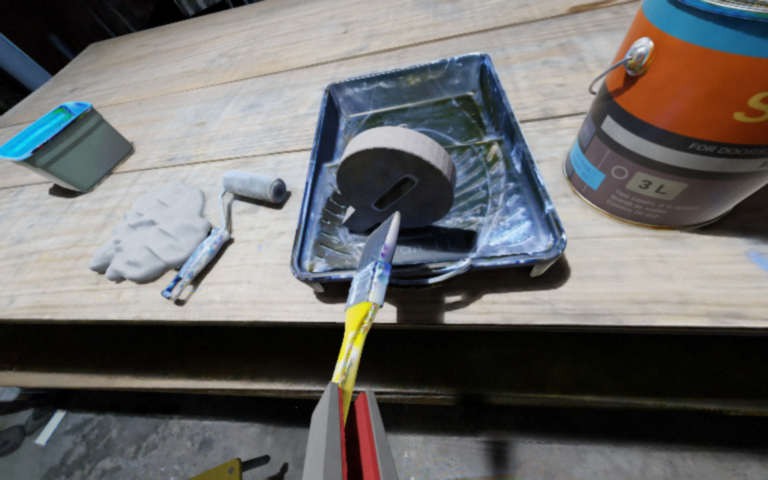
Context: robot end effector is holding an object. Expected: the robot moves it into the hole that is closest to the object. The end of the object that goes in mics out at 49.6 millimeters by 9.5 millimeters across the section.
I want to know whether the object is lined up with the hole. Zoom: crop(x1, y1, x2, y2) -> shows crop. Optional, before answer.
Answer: crop(210, 50, 530, 370)
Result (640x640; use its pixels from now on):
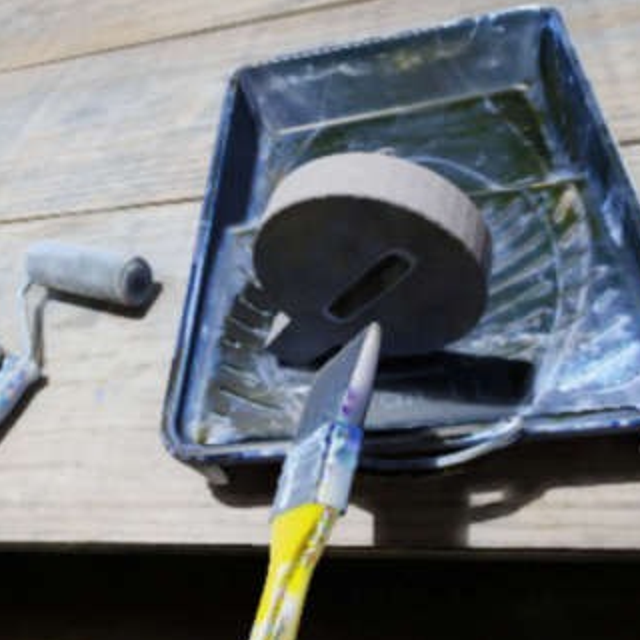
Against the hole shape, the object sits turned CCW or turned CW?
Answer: CCW
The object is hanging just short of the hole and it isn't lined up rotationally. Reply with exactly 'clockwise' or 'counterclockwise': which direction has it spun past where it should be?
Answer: counterclockwise
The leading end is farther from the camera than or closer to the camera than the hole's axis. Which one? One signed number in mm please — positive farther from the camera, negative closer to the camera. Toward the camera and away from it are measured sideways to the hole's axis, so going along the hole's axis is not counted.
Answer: 8.6
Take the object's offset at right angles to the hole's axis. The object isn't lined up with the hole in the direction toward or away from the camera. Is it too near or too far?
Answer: Too far
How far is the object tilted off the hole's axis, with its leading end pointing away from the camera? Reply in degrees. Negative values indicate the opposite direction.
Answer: 1
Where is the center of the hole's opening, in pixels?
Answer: x=365, y=289
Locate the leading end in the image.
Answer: x=347, y=350
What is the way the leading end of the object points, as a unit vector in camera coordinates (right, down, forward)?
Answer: [0.21, -0.85, 0.49]
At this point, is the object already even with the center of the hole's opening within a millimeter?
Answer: no
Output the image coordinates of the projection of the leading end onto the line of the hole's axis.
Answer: x=351, y=339
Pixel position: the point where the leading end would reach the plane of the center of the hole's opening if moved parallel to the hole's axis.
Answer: x=361, y=302
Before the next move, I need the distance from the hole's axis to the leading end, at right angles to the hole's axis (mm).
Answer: 8.6
